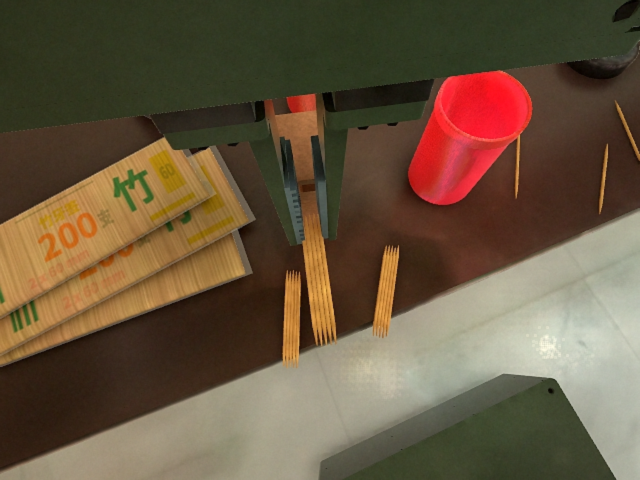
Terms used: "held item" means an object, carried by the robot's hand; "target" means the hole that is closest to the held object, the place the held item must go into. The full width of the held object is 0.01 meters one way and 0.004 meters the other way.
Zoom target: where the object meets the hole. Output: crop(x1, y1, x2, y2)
crop(240, 170, 370, 300)
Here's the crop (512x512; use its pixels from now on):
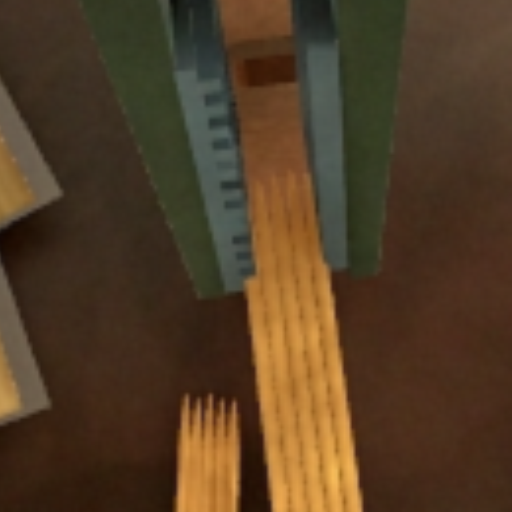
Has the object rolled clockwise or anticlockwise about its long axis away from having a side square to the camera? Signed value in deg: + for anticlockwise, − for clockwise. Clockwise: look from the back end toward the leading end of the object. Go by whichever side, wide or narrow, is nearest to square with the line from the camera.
1
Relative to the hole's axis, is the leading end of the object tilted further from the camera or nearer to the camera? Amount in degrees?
0°
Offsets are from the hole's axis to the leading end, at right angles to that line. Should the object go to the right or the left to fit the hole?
It should go to the right.
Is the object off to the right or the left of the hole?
It's off to the left.
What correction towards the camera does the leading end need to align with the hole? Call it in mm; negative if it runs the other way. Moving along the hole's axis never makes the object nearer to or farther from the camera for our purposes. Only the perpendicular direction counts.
1
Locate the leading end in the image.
(273, 176)
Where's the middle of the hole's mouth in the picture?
(290, 68)
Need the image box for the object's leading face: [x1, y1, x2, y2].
[237, 166, 309, 185]
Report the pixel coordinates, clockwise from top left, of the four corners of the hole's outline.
(234, 60), (344, 47), (345, 76), (239, 89)
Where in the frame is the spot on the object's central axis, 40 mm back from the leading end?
(315, 499)
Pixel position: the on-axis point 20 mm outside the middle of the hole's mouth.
(309, 215)
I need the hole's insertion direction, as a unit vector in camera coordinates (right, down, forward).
[-0.12, -0.94, 0.33]
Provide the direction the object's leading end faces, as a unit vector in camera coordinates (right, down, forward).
[-0.13, -0.94, 0.33]
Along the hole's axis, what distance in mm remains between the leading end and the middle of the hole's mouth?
14 mm
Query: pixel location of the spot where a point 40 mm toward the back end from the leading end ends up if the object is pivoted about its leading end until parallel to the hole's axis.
(312, 499)
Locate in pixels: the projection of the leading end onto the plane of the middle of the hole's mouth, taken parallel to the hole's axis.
(261, 75)
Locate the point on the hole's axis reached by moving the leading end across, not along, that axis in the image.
(303, 169)
